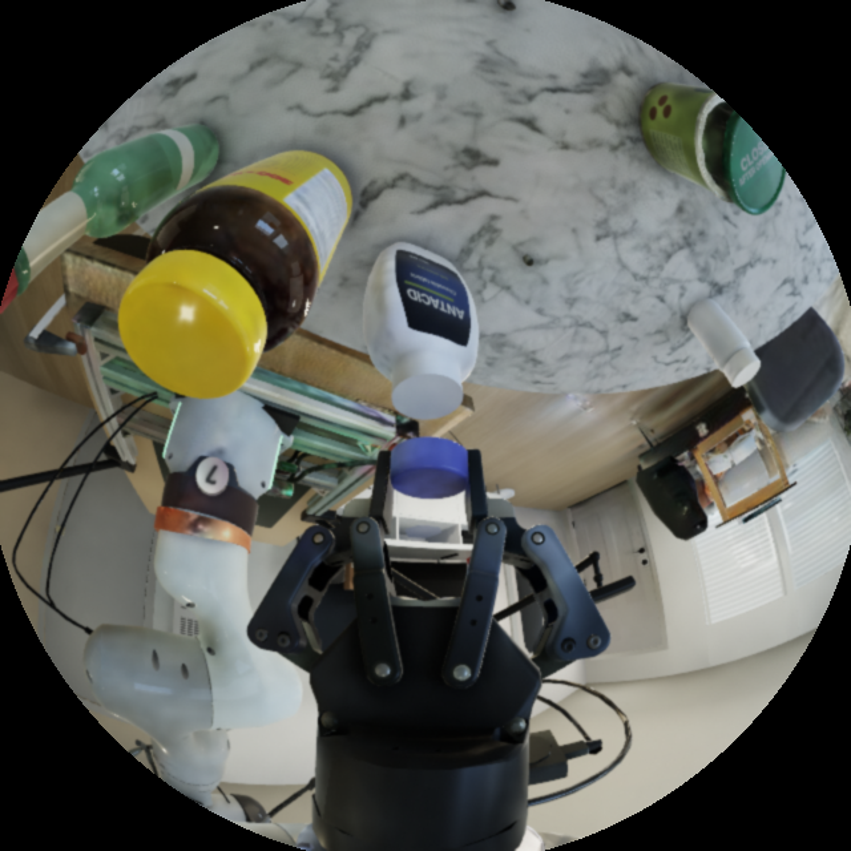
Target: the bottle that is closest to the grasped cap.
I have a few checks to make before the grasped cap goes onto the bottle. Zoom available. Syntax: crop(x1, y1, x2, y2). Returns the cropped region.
crop(360, 340, 560, 540)
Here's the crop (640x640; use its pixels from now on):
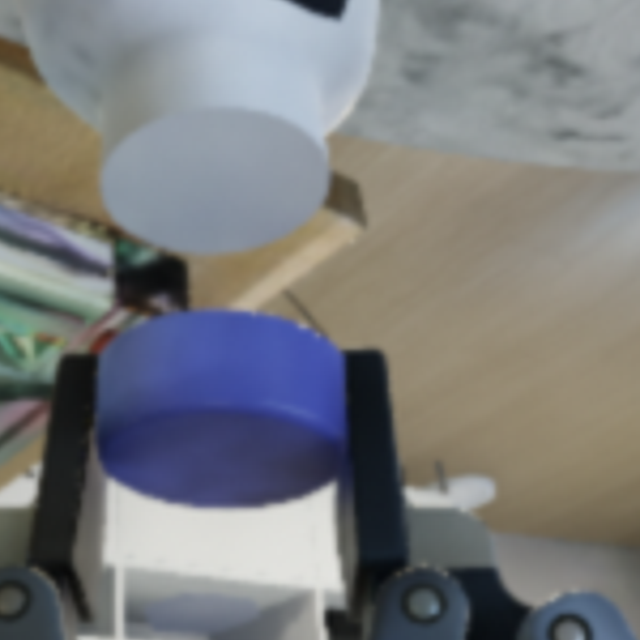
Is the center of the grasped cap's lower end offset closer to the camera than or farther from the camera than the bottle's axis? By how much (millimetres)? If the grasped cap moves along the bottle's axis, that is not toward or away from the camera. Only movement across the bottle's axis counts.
19.5 mm farther
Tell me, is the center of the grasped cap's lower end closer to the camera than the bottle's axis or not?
no
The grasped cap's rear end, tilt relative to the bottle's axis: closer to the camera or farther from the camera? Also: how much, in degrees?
2 deg closer
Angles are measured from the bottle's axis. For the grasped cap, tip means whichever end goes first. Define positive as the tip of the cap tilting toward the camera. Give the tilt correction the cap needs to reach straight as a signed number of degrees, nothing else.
2
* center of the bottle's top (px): (216, 188)
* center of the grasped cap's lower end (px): (223, 376)
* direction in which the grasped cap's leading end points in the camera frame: [0.02, -0.82, 0.57]
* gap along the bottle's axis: 21.9 mm
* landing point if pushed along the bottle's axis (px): (214, 260)
